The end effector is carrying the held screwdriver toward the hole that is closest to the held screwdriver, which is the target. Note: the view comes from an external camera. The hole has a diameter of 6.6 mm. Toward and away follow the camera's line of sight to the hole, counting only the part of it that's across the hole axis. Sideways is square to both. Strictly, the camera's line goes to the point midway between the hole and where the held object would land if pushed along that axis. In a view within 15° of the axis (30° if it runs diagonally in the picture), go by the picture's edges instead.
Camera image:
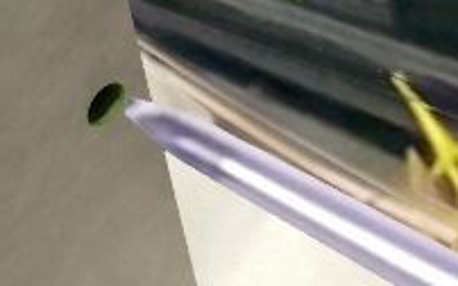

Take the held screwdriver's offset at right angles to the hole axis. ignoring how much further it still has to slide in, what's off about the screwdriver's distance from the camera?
it's too close
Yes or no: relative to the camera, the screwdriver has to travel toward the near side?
No
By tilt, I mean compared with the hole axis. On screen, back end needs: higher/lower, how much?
Lower, 10°
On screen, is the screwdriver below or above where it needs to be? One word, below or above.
above
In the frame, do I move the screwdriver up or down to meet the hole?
down
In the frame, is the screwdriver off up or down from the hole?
up
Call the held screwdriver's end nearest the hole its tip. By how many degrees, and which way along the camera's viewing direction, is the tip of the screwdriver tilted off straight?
11° toward the camera
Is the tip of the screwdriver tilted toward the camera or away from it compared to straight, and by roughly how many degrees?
Toward the camera, 11°
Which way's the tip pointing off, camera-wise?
Toward the camera.
